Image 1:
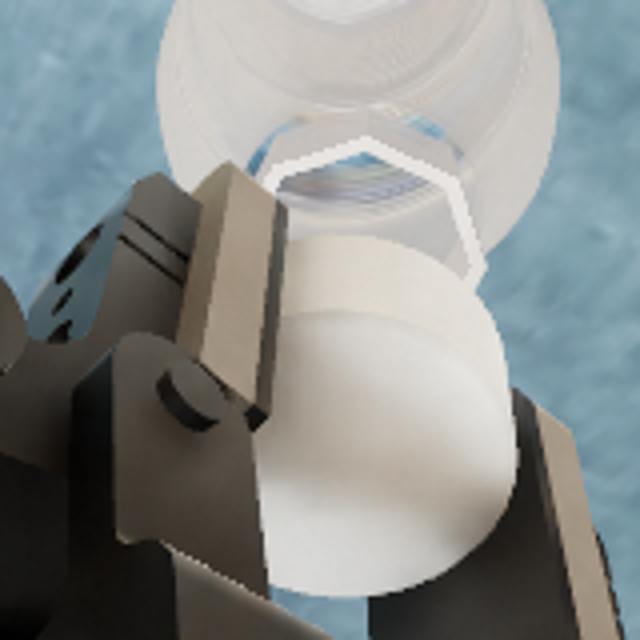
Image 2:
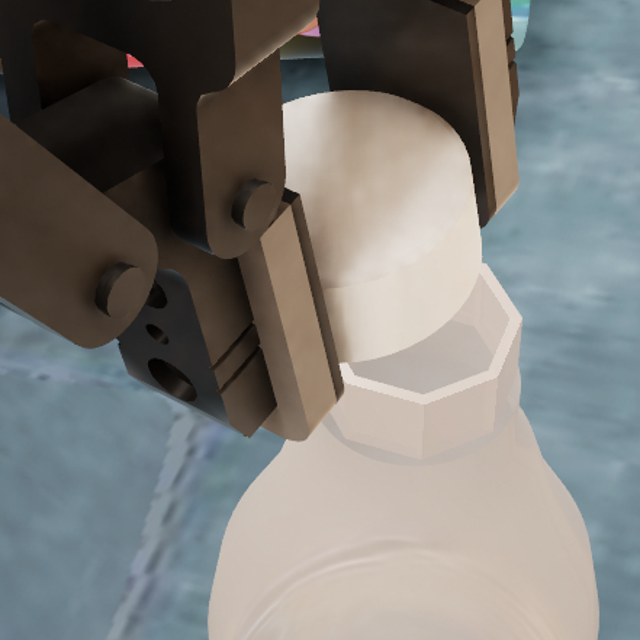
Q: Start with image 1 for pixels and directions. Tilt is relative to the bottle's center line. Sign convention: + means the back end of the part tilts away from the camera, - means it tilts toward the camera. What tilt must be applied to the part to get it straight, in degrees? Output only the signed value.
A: -8.1
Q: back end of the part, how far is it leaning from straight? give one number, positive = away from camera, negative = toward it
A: +8.1°
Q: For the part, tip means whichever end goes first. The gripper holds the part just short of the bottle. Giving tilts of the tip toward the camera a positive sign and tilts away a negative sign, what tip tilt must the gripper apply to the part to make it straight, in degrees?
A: -8.1°
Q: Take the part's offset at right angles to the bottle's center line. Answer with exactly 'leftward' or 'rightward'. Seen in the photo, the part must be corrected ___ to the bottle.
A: rightward
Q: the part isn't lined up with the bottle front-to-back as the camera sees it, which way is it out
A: back, away from the camera
